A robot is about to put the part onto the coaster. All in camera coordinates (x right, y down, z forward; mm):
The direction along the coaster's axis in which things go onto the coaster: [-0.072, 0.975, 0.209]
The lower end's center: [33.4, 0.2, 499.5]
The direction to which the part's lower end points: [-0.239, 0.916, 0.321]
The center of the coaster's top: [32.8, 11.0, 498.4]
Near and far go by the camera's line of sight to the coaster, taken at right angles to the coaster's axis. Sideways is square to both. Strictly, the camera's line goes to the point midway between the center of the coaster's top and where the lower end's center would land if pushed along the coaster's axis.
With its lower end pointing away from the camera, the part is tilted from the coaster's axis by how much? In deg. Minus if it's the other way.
6
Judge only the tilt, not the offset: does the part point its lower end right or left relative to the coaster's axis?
left
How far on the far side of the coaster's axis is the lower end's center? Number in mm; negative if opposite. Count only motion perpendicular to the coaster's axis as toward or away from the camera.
3.3
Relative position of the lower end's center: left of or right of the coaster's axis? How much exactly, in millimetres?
0.4 mm left
